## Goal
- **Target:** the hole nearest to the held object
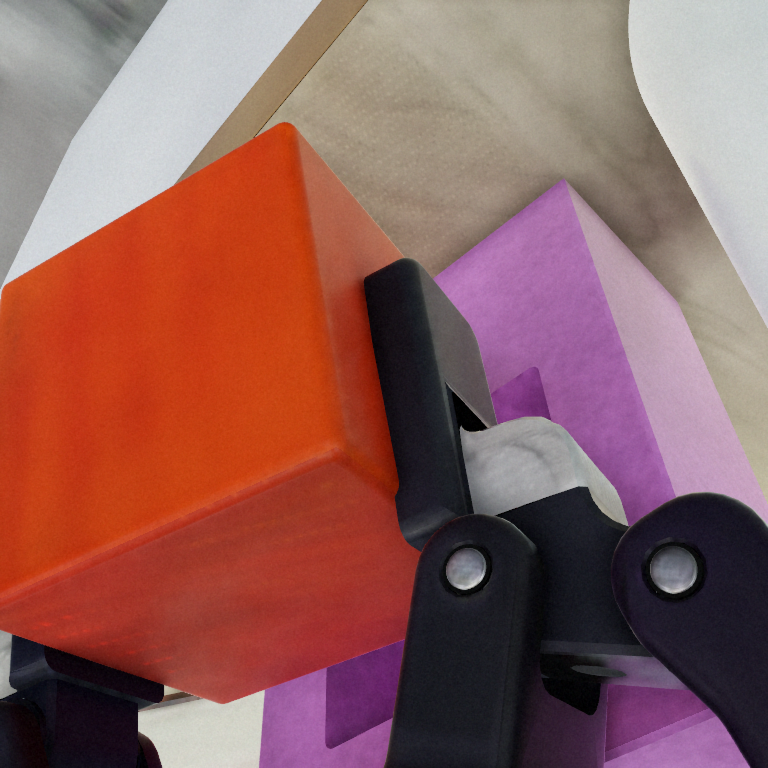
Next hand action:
Tilt the held object's tail end 19° away from the camera, pivoting on its leading end. Move the held object 2 mm up in the image. Then slide it straight in.
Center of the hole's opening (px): (437, 546)
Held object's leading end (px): (346, 501)
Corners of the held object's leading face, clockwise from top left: (211, 429), (456, 313), (530, 600), (224, 707)
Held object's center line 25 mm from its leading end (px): (254, 437)
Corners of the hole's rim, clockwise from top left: (329, 501), (538, 361), (599, 614), (324, 752)
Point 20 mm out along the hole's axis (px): (357, 492)
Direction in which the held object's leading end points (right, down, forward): [0.49, 0.45, 0.75]
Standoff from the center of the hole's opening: 21 mm
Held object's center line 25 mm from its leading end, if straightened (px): (227, 422)
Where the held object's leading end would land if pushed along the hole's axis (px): (432, 558)
